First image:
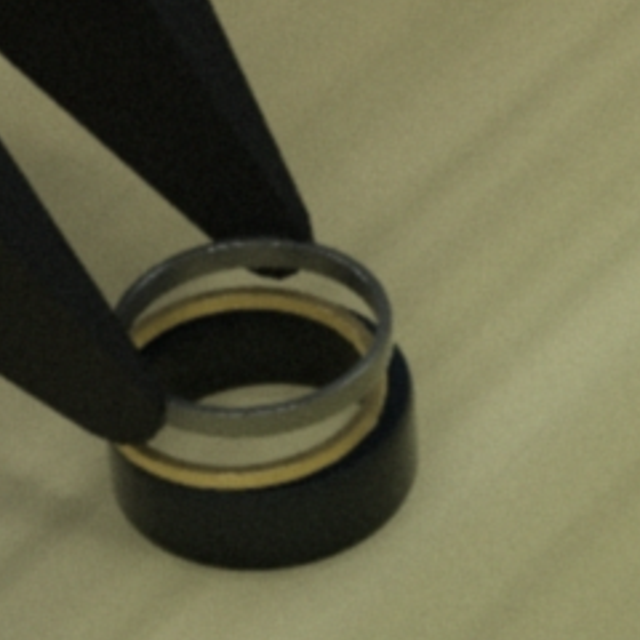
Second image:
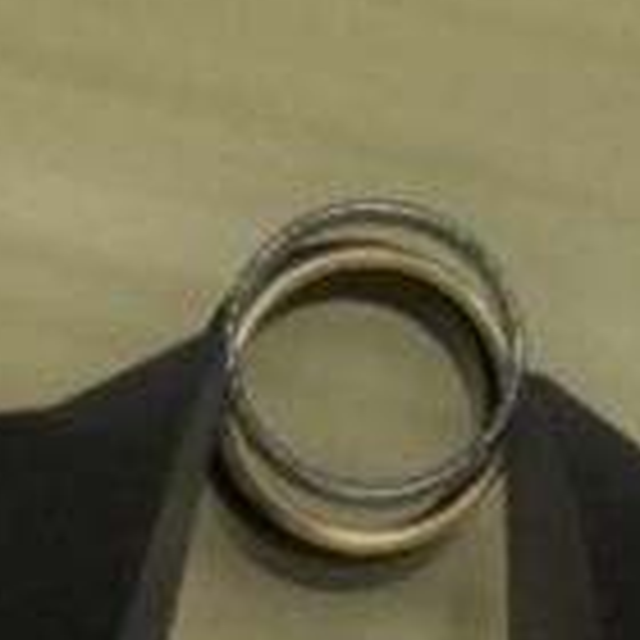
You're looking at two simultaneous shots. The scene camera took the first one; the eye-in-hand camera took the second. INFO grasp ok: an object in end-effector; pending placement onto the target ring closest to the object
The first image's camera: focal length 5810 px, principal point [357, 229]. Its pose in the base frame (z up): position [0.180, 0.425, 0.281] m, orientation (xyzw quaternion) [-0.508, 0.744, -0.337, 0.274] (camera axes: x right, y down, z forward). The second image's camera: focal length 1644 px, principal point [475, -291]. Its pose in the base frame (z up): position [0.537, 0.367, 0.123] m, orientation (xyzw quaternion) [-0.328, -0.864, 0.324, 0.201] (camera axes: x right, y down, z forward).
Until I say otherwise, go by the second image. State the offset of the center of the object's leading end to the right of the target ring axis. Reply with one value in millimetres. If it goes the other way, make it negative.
0

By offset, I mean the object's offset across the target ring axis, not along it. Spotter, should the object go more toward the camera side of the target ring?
Yes

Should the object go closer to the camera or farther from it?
Closer

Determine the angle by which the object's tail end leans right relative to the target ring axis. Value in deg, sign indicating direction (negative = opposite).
0

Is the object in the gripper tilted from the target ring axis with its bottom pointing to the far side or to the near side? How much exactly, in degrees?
far side, 1 degree
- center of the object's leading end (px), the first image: [252, 348]
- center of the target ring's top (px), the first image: [241, 376]
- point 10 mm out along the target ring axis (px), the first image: [230, 271]
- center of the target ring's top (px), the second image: [371, 384]
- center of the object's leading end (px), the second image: [372, 353]
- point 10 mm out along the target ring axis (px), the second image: [385, 324]
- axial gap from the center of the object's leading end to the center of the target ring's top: 3 mm
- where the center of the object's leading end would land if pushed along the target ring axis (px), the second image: [368, 369]
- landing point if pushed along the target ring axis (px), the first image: [255, 377]

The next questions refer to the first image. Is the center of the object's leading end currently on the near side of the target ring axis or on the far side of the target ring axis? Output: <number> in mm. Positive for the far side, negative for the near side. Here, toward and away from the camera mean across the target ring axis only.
0
